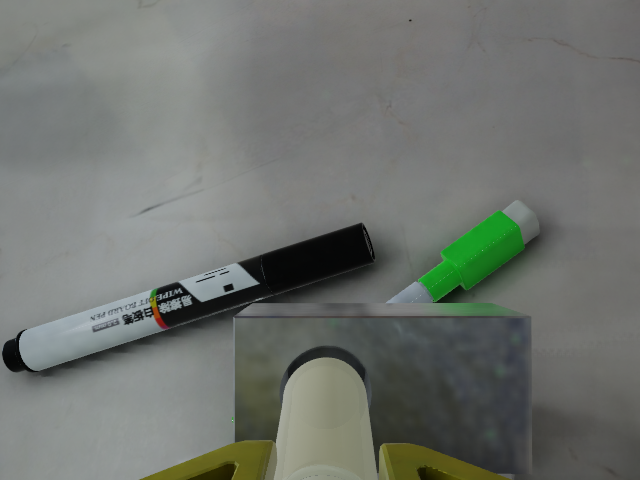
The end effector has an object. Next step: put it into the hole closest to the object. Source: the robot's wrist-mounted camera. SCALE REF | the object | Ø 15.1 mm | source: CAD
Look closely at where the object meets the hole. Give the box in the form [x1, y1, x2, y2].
[230, 290, 420, 480]
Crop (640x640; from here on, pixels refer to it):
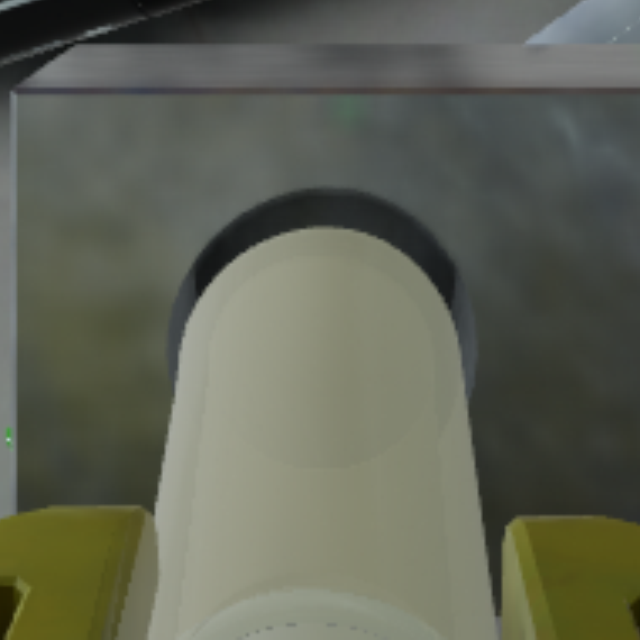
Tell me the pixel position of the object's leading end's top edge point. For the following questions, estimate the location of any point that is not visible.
(321, 225)
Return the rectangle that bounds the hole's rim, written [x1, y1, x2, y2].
[166, 187, 476, 498]
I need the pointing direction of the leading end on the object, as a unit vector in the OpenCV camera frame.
[0.02, -0.15, 0.99]
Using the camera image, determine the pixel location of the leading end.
(321, 362)
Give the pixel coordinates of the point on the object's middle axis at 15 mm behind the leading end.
(318, 481)
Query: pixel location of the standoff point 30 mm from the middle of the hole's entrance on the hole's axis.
(317, 489)
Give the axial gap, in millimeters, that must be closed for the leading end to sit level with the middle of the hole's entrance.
Hard to tell when looking along the axis: probably 0 to 10 mm. A look from the side would settle it.
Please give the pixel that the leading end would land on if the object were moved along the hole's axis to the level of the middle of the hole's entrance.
(321, 346)
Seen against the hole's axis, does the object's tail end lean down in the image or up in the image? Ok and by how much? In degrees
10° down
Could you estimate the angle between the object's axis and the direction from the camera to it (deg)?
22
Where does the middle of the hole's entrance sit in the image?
(323, 344)
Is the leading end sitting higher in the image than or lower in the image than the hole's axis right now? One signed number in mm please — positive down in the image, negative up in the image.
0.1
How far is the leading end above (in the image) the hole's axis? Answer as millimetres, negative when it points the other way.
-0.1
